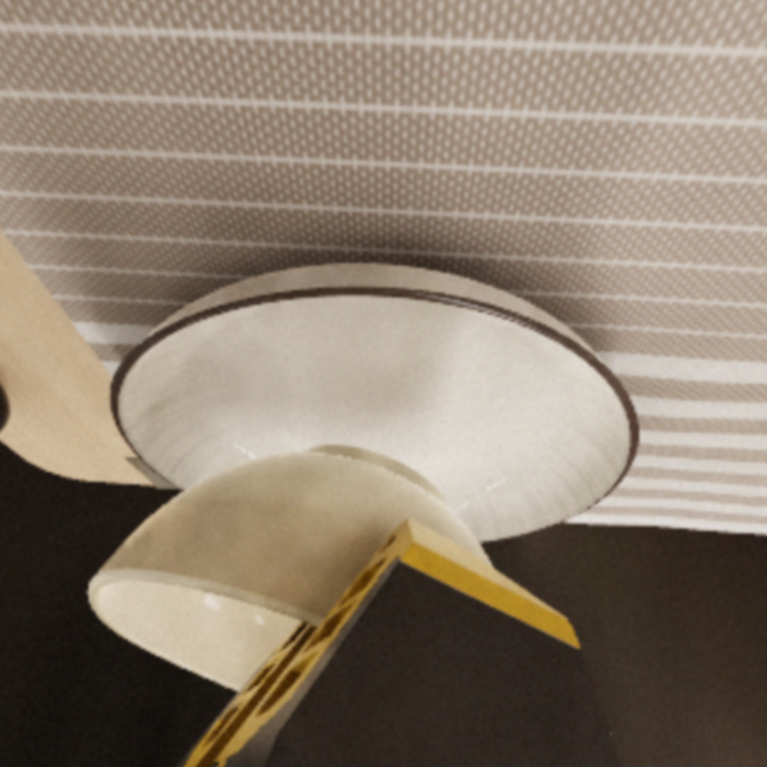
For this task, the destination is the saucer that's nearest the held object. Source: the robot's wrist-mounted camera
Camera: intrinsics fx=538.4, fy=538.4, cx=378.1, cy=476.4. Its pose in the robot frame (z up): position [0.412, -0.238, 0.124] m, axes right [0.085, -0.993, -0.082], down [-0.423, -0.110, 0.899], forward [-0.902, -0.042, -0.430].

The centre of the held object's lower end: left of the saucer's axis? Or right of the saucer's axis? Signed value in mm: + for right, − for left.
+0.6
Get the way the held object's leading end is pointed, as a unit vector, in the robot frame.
[-0.12, -0.23, -0.97]
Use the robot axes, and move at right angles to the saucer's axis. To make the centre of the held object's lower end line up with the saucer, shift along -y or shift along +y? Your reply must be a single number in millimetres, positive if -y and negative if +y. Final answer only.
-0.3
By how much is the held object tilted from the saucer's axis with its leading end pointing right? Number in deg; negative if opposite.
+13.1
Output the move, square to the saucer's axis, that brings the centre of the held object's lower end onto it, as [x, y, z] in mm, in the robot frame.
[-8.6, 0.3, 0.0]
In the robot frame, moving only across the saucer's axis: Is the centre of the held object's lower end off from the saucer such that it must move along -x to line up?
yes
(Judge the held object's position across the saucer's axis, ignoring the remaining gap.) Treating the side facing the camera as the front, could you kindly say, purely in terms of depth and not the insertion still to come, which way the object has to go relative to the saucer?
Toward the back
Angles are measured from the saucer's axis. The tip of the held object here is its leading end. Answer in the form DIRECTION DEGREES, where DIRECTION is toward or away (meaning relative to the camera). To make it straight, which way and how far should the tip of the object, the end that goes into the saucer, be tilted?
toward 7.3
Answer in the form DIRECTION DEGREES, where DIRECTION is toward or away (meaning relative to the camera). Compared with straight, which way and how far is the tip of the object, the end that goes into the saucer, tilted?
away 7.3
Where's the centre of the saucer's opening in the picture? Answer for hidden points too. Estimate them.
(371, 465)
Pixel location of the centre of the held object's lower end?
(369, 494)
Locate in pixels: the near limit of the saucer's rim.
(387, 292)
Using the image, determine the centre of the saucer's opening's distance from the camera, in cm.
20.1 cm
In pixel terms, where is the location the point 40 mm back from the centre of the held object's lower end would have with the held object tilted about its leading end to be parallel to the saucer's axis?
(358, 611)
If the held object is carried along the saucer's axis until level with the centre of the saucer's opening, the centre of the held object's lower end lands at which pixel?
(373, 455)
